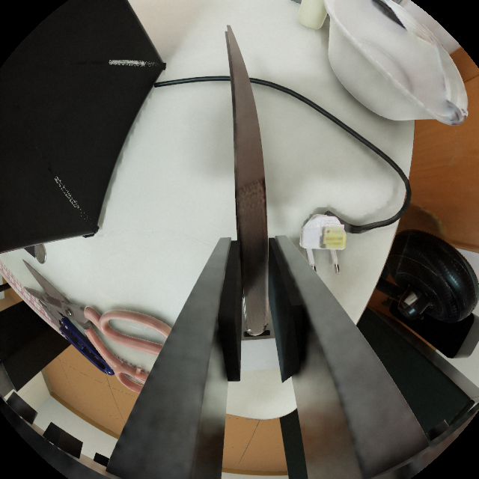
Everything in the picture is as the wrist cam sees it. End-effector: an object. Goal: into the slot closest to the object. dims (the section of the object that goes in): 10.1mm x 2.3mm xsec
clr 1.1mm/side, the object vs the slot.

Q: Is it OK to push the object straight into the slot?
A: No. Roll the object 17° clockwise, as seen from its rear end. Move the object 5.4 mm away from the camera. Then slide it straight in.
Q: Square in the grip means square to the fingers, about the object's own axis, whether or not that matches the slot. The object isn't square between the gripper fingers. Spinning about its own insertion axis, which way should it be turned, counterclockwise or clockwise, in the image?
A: clockwise
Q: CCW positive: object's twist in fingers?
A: +18°
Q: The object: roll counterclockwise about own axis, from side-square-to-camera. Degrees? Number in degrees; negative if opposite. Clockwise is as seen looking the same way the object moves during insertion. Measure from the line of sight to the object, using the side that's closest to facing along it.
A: 19
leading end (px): x=257, y=335
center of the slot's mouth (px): x=257, y=333
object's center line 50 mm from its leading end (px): x=249, y=213
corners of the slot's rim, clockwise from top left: x=243, y=331, x=270, y=329, x=271, y=335, x=243, y=337
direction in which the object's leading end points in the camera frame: [0.08, 0.99, 0.12]
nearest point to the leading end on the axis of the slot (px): x=257, y=328
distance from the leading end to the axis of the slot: 5.4 mm
